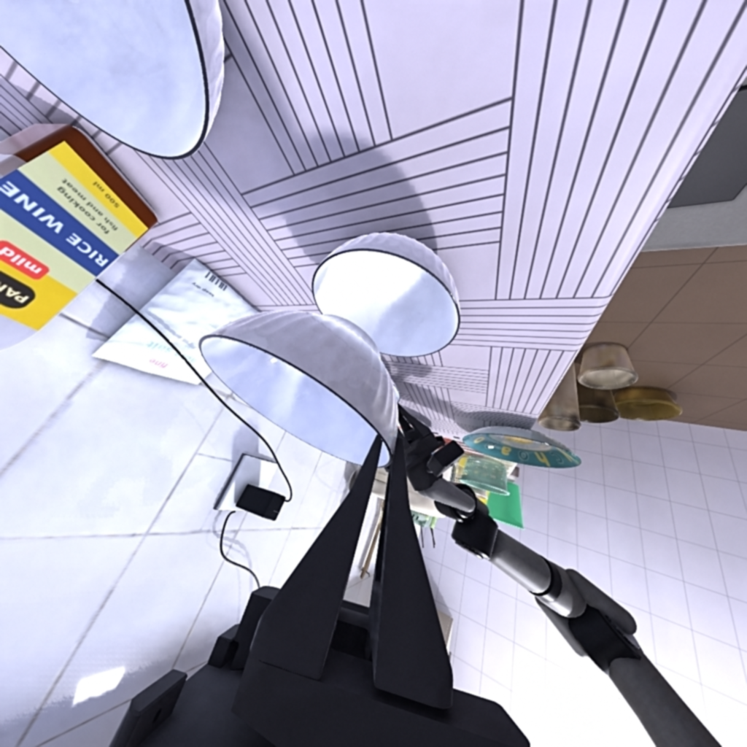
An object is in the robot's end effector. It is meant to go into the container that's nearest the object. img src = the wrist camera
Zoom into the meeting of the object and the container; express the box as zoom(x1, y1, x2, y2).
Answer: zoom(90, 120, 500, 530)
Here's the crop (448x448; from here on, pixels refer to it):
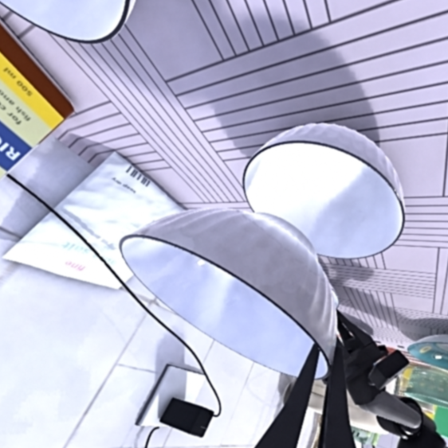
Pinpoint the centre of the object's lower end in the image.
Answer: (278, 248)
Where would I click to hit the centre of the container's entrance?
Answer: (319, 214)
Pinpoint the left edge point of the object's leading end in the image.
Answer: (240, 225)
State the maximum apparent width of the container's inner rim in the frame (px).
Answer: 164 px
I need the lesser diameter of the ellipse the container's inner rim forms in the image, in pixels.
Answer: 104 px
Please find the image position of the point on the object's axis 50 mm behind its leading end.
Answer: (231, 313)
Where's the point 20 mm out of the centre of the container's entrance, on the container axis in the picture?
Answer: (310, 237)
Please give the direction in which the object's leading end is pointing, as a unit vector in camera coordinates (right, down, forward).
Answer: [0.43, -0.74, 0.52]
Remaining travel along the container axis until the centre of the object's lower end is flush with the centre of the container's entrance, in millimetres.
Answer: 40.8 mm
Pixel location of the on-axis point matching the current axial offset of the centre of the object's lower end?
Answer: (301, 263)
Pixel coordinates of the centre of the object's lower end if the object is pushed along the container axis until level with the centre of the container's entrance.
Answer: (299, 199)
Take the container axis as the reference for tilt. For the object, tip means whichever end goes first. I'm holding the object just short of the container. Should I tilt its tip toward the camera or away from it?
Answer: Toward the camera.
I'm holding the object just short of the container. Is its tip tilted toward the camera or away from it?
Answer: Away from the camera.
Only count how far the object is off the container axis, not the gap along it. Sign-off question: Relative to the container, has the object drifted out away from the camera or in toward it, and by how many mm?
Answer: In toward the camera, 7.5 mm
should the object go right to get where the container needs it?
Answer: yes
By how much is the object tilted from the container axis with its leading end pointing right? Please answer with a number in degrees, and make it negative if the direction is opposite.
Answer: 10
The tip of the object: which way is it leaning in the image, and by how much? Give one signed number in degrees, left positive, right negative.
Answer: -10°
